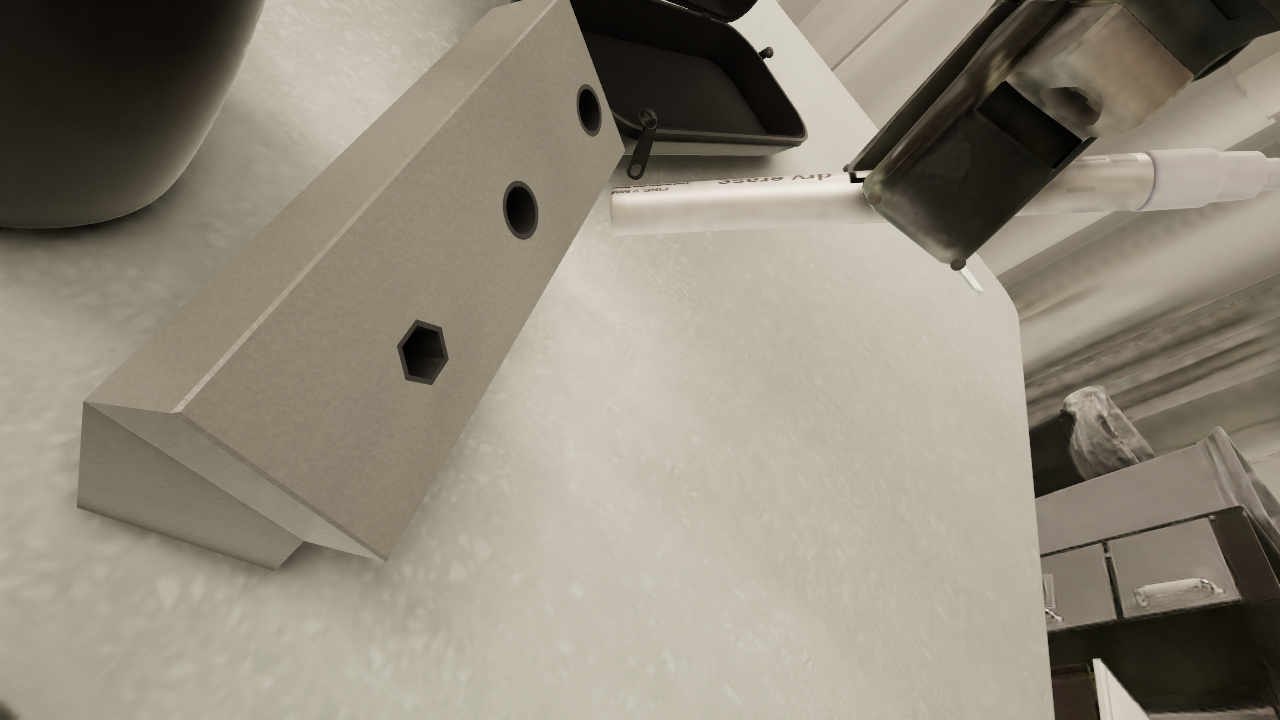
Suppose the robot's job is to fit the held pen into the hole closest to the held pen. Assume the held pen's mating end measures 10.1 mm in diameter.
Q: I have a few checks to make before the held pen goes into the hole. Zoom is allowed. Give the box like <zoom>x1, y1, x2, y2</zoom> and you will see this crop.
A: <zoom>470, 40, 800, 370</zoom>
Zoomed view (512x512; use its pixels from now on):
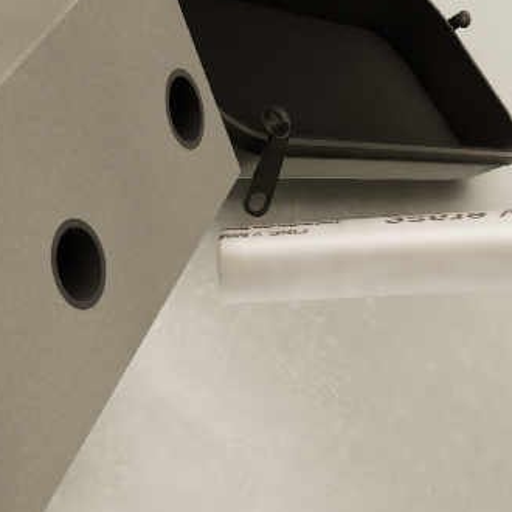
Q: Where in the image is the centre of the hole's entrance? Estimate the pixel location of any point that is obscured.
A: [79, 264]
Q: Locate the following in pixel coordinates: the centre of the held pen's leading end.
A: [223, 266]
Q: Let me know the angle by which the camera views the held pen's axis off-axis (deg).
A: 77°
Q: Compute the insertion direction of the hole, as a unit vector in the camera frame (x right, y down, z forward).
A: [-0.90, -0.04, 0.44]
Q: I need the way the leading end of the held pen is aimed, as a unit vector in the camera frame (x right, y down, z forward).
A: [-0.98, 0.01, 0.19]
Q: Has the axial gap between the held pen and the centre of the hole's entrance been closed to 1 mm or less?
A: No
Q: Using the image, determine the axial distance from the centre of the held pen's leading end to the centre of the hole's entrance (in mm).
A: 24.0 mm
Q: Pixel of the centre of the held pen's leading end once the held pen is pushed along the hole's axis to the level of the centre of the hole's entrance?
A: [82, 277]
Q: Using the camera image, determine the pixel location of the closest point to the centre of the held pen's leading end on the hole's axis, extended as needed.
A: [221, 252]
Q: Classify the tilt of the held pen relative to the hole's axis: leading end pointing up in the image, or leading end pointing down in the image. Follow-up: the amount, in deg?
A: Up, 1°
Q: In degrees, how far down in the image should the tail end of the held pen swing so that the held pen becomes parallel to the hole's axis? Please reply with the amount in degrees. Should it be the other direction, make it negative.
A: -1
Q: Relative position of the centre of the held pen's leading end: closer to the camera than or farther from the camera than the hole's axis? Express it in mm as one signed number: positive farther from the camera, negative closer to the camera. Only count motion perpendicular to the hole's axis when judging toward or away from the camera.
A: 0.2
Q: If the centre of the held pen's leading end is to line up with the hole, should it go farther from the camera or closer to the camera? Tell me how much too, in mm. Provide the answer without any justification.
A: Closer, 0.2 mm
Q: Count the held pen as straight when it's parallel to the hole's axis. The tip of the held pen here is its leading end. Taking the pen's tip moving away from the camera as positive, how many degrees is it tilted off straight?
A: -16°
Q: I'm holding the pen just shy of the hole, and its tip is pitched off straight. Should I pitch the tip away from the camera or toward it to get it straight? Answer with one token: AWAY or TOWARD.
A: AWAY
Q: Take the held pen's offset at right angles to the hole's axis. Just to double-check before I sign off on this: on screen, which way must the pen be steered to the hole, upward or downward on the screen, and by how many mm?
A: Upward, 1.8 mm
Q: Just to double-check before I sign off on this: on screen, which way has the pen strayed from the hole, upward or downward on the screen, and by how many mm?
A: Downward, 1.8 mm
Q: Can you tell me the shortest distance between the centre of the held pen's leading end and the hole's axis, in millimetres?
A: 1.9 mm
